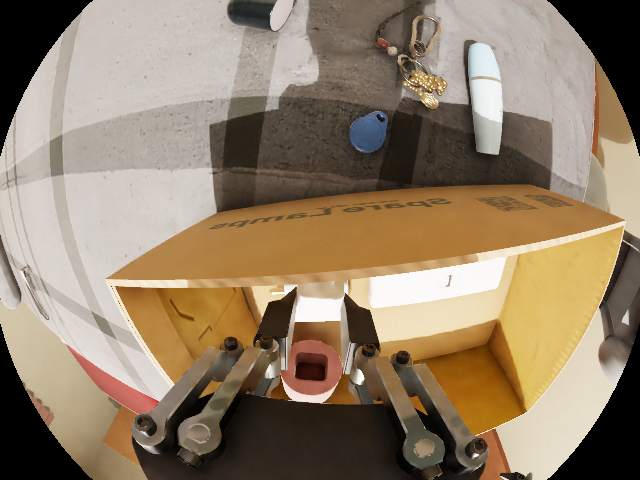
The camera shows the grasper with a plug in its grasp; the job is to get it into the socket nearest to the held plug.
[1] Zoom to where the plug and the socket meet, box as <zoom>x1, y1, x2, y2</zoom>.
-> <zoom>230, 230, 420, 420</zoom>
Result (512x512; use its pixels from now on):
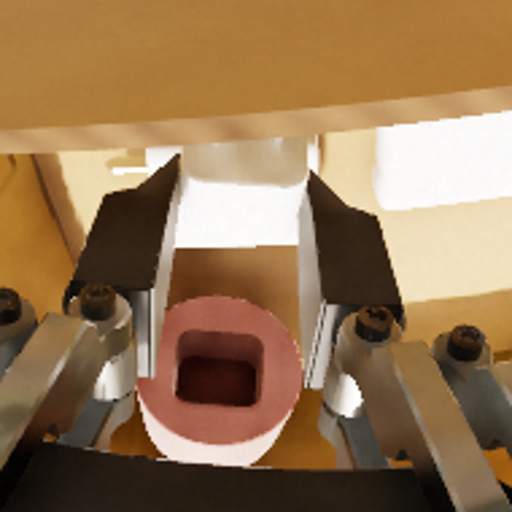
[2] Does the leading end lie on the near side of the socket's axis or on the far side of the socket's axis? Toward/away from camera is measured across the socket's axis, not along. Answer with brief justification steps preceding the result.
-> Leading end at [239, 198], socket at [218, 367]
Gap along the axis ≈ 70.0 mm
Pushed straight in, it lands at [224, 314]
Its miss has a component of 53.1 px to the far side
Scale that way ≈ 2.7 px/mm
Offset = 53.1 / 2.7 = 19.7 mm
Final answer: far side
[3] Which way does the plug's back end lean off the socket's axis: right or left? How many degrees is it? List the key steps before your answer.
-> Leading end at [239, 198]
20 mm back along its center line: [244, 155]
If it were straight, that would be at [246, 146]
The difference has a component of 0.8 px left
At about 4.51 px/mm, that's 0.8 / 4.51 = 0.2 mm
Its back end leans asin(0.2 / 20) = 1° that way, so its leading end points right
Final answer: left, 1°
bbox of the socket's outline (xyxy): [170, 327, 264, 408]
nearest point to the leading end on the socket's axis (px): [232, 266]
